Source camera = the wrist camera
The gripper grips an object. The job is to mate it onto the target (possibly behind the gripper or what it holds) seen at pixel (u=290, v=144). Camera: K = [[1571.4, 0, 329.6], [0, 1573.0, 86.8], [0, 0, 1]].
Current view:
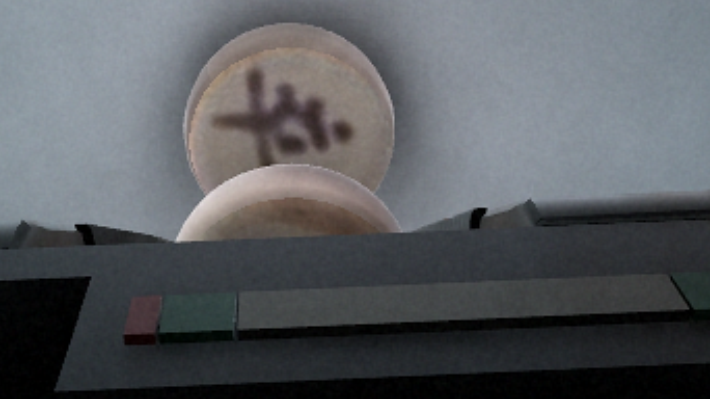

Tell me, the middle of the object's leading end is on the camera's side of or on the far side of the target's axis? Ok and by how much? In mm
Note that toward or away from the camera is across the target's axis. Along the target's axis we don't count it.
far side, 4 mm
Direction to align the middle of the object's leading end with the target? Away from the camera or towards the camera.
towards
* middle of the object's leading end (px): (290, 269)
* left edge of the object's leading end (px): (171, 274)
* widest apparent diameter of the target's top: 207 px
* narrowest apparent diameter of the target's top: 189 px
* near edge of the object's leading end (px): (286, 159)
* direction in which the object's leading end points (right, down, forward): [-0.03, -0.33, 0.94]
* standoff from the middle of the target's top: 26 mm
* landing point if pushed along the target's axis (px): (287, 173)
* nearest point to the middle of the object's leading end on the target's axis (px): (294, 237)
